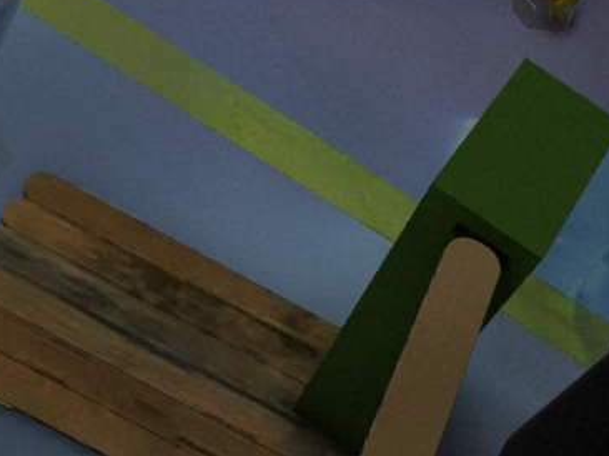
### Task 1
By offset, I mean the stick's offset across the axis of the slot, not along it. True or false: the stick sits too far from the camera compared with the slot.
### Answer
False
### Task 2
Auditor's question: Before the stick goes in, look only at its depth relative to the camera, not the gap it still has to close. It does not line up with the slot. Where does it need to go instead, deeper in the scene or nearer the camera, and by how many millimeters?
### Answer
Deeper in the scene, 4 mm
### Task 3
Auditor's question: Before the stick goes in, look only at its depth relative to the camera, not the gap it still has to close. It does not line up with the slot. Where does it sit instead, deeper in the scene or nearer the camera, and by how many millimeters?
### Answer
Nearer the camera, 4 mm
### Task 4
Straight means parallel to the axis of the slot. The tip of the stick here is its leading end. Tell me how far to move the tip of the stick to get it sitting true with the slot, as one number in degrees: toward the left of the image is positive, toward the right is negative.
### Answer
-9°
